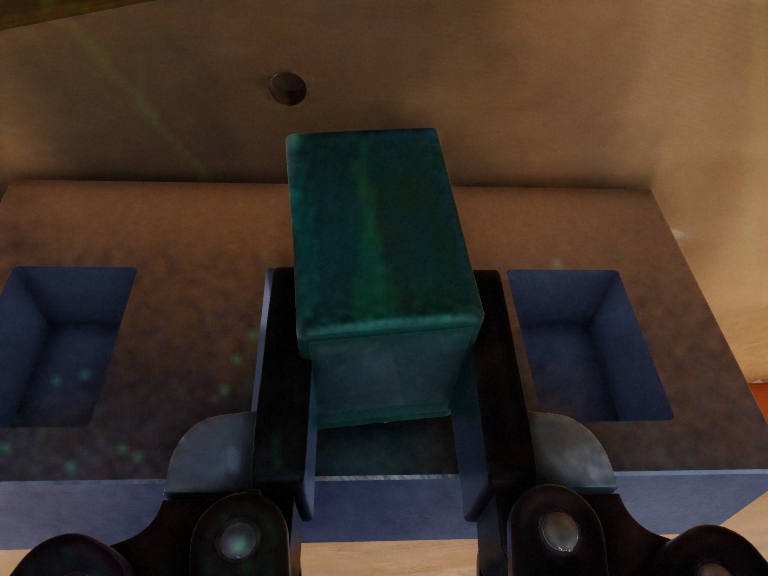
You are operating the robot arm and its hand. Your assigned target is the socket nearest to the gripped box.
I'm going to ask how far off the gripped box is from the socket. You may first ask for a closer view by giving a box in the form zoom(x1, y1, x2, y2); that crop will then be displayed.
zoom(140, 110, 550, 520)
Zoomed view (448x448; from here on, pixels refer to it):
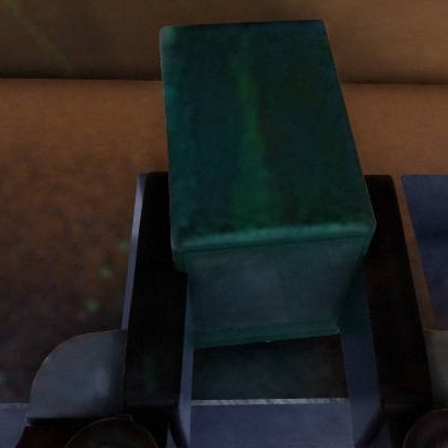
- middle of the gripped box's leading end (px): [251, 245]
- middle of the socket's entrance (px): [200, 249]
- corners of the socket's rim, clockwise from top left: [138, 172], [266, 173], [275, 342], [118, 344]
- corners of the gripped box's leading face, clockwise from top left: [175, 168], [304, 158], [341, 336], [187, 353]
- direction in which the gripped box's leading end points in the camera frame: [-0.04, 0.57, 0.82]
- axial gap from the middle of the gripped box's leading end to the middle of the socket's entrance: 5.5 mm
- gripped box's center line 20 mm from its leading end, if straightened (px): [255, 177]
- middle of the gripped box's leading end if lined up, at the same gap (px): [200, 233]
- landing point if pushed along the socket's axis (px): [250, 261]

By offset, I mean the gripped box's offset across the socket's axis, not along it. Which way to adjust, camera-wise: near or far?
Far.

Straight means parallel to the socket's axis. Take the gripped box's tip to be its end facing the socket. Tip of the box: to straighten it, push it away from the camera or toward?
Toward

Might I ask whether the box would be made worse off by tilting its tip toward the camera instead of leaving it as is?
No

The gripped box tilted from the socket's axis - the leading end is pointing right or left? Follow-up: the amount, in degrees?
1° right

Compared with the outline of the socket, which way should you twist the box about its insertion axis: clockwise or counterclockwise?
Twist it clockwise.

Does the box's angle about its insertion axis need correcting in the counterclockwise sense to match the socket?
No.

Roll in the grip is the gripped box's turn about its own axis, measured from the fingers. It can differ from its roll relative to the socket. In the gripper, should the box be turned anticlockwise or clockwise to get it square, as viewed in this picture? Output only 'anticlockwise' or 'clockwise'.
clockwise

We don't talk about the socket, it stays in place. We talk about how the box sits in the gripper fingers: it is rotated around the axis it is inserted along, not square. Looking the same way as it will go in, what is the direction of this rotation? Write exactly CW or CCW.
CCW

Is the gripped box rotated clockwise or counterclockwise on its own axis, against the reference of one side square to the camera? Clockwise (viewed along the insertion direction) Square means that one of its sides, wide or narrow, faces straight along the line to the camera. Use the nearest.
counterclockwise
